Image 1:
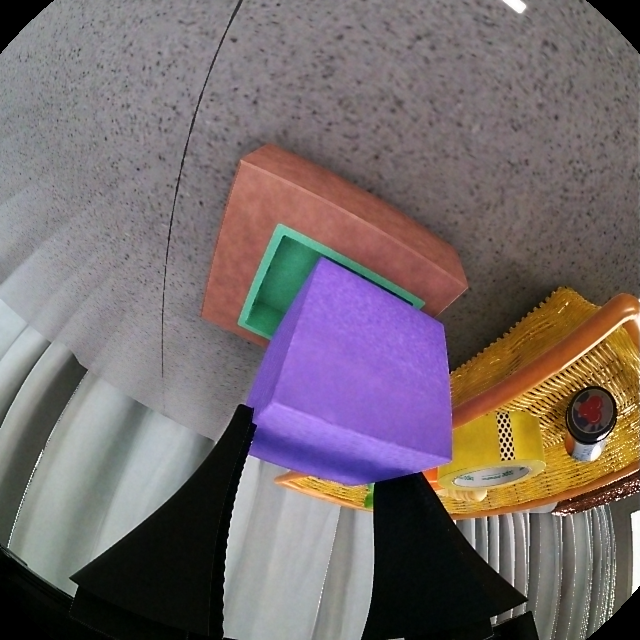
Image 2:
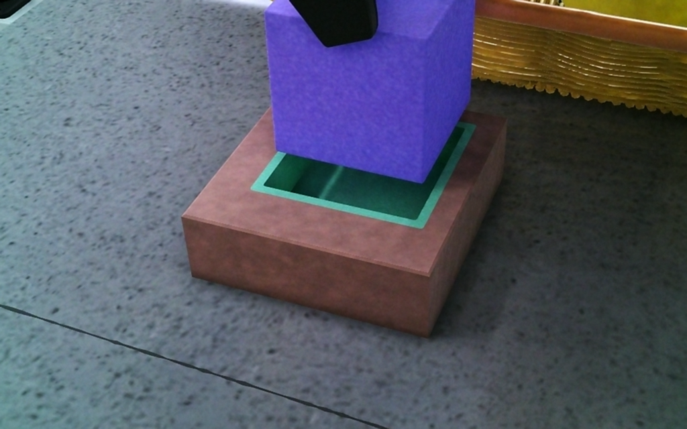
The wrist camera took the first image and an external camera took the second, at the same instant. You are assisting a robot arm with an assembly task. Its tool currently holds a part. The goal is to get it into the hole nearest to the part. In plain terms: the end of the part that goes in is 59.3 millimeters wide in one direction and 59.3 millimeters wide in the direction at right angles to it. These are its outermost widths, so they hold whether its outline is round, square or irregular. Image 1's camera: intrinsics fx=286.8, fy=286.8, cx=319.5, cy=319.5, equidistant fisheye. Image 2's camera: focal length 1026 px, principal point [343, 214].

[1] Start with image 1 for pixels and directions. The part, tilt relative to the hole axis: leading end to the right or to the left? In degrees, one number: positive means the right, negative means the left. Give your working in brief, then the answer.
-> Leading end at [350, 331]
50 mm back along its center line: [332, 436]
If it were straight, that would be at [331, 435]
The difference has a component of 0.5 px to the right
At about 2.83 px/mm, that's 0.5 / 2.83 = 0.2 mm
Its tail end leans asin(0.2 / 50) = 0° that way
=> 0
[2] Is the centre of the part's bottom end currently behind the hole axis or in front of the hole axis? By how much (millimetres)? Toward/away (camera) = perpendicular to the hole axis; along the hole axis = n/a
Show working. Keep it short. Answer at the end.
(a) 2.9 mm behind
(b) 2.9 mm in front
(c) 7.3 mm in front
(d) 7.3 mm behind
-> Image 1: leading end at [350, 331], hole at [320, 314]
Image 2: leading end at [375, 125], hole at [367, 156]
Let g be the gap along the axis, d the offset away from image 1's camera, and s the offset to the right in image 1
s ≈ 15.3 mm
In image 1 it looks 3.7 mm out along the axis: 0.72 g + 0.69 d - 0.06 s = 3.7
In image 2 it looks 3.7 mm across the axis (right is positive): 1.0 d + 0.05 s = 3.7
Solving: g = 3.6 mm, d = 2.9 mm
=> a
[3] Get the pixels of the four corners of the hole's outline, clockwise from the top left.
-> [283, 233], [414, 304], [344, 369], [244, 323]
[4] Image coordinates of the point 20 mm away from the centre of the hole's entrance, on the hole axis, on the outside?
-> [310, 348]
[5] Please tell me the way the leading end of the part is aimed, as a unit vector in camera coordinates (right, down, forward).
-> [0.19, -0.71, 0.68]
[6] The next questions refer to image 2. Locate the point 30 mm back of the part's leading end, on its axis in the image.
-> [375, 58]
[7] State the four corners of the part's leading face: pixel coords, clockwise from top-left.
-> [334, 74], [470, 100], [423, 185], [274, 152]
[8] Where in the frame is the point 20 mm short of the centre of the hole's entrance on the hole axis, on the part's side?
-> [365, 112]
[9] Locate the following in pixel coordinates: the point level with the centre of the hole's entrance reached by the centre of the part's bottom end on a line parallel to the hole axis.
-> [375, 132]
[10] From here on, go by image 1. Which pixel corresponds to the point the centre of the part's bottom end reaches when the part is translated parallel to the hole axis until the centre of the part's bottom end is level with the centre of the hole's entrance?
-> [351, 326]
